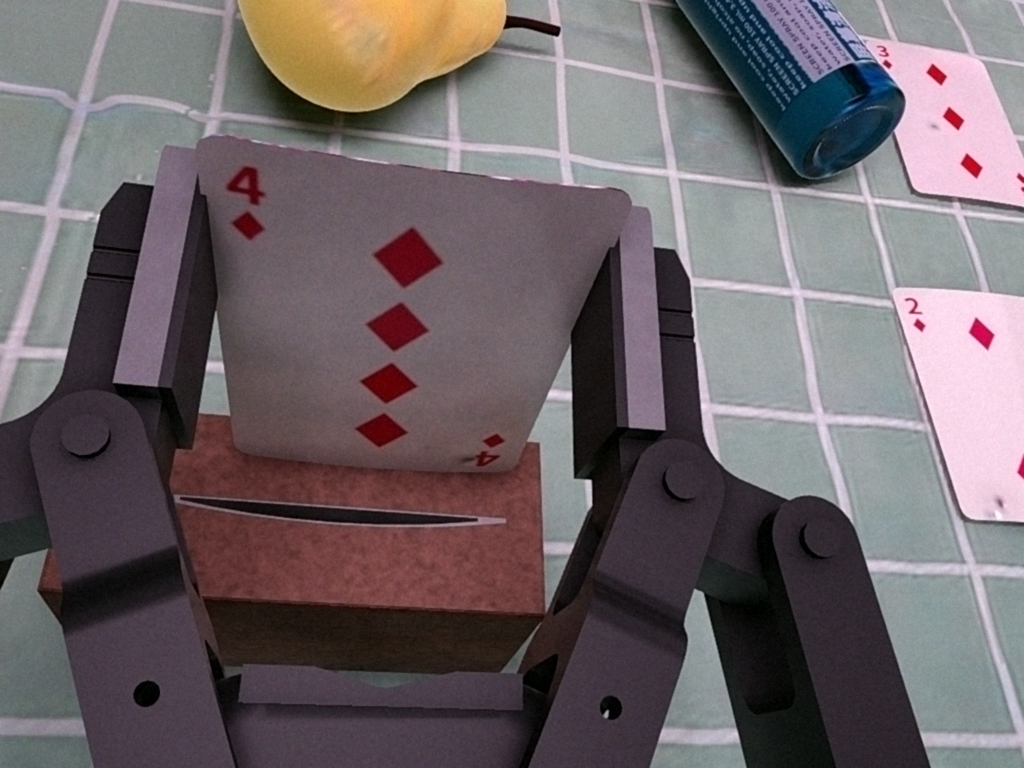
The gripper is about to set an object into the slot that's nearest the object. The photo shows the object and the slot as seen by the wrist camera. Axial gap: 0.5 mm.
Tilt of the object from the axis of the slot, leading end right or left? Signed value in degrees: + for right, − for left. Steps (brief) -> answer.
Leading end at (377, 464)
50 mm back along its center line: (399, 327)
If it were straight, that would be at (404, 328)
The difference has a component of 6.0 px left
At about 6.33 px/mm, that's 6.0 / 6.33 = 0.9 mm
Its top leans asin(0.9 / 50) = 1° that way, so its leading end points right
Answer: +1

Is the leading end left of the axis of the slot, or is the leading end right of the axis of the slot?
right

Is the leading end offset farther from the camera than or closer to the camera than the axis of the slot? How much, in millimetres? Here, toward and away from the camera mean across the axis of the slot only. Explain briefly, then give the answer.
Leading end at (377, 464), slot at (332, 515)
Gap along the axis ≈ 0.5 mm
Pushed straight in, it lands at (377, 465)
Its miss has a component of 54.9 px farther from the camera
Scale that way ≈ 4.57 px/mm
Offset = 54.9 / 4.57 = 12.0 mm
Answer: 12.0 mm farther
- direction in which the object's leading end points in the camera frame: [-0.19, 0.51, 0.84]
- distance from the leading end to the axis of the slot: 14.0 mm
